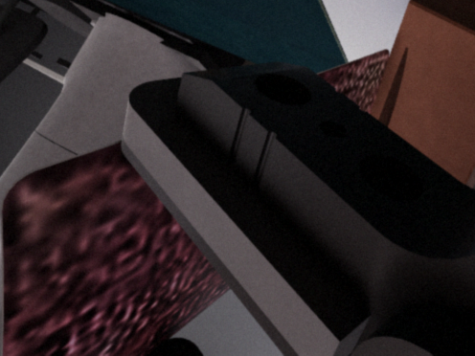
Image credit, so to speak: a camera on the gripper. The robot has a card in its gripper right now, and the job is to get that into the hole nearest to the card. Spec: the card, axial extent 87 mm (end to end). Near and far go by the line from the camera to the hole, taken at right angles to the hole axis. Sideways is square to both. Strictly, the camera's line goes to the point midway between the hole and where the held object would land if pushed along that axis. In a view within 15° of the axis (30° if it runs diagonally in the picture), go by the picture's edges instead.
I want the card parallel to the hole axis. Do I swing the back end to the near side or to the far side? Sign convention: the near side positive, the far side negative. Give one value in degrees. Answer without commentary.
-5.9
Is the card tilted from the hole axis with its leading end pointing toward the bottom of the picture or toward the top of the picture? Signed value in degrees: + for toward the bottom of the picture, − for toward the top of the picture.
1.1
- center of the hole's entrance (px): (378, 135)
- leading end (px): (356, 138)
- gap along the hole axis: 10 mm
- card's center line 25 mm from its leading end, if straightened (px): (298, 178)
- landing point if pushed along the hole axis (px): (374, 126)
